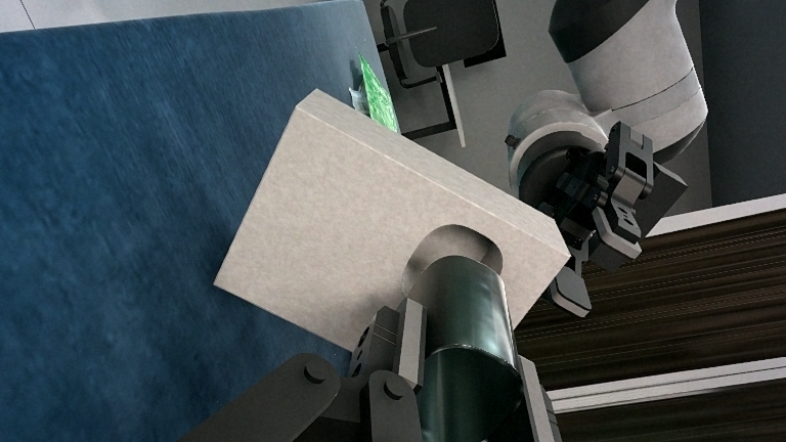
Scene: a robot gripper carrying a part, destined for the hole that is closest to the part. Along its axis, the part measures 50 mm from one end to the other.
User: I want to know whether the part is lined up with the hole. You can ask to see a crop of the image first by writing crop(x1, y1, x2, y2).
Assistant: crop(290, 152, 580, 442)
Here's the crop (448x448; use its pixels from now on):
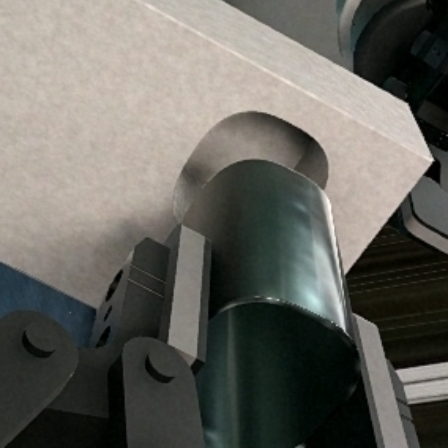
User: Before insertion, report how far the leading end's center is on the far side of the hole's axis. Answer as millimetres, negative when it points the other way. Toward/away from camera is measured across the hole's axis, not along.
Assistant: 5
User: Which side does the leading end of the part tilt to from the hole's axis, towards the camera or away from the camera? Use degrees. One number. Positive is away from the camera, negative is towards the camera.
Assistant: -2
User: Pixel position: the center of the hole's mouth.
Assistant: (249, 187)
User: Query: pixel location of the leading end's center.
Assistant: (251, 229)
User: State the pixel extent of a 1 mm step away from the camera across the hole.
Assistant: 3.7
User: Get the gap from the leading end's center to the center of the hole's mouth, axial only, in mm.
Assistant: 11
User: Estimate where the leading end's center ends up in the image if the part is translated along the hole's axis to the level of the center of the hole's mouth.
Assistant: (251, 204)
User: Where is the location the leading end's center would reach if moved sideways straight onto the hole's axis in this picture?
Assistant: (249, 212)
